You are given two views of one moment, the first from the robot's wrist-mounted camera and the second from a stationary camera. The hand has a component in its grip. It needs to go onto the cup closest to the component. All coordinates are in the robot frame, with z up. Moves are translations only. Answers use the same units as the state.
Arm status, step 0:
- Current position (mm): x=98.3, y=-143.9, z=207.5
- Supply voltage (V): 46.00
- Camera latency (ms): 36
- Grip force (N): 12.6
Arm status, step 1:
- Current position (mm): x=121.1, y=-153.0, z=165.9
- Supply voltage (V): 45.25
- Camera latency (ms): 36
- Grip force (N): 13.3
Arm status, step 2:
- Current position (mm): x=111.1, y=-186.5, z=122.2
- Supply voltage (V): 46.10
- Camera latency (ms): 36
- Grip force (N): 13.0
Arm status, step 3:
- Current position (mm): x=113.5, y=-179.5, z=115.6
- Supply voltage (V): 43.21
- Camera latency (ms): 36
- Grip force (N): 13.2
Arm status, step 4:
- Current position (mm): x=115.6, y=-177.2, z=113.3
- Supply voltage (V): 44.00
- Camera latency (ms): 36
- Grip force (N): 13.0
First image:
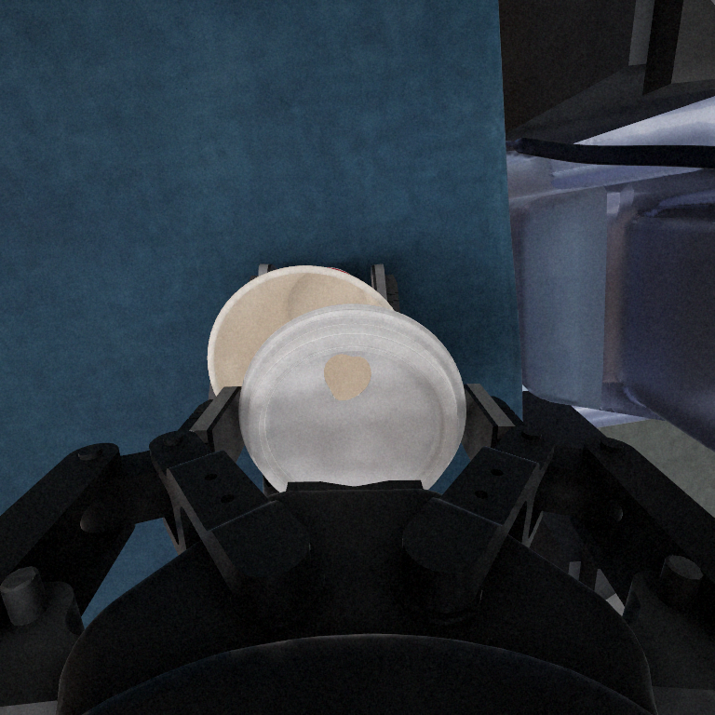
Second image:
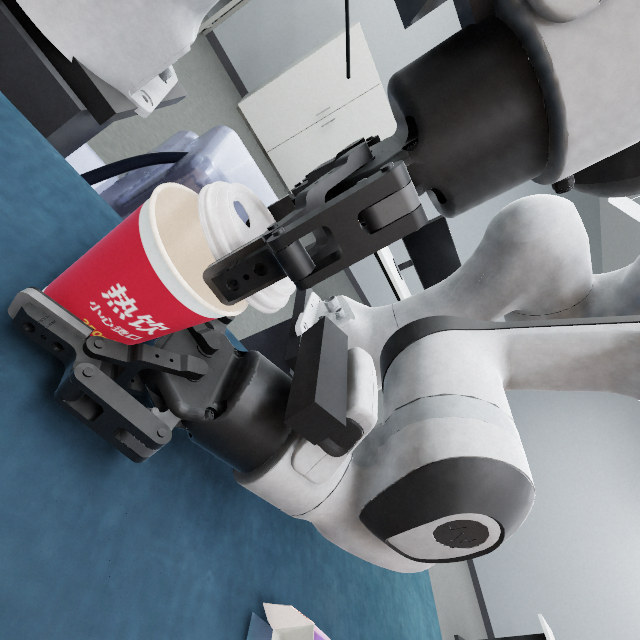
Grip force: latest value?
13.0 N
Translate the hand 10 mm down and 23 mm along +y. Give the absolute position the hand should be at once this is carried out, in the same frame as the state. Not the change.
x=115.6, y=-154.2, z=103.3
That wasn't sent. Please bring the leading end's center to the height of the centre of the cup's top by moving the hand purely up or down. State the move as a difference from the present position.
x=0.0, y=0.0, z=-11.1
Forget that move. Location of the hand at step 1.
x=121.1, y=-153.0, z=165.9
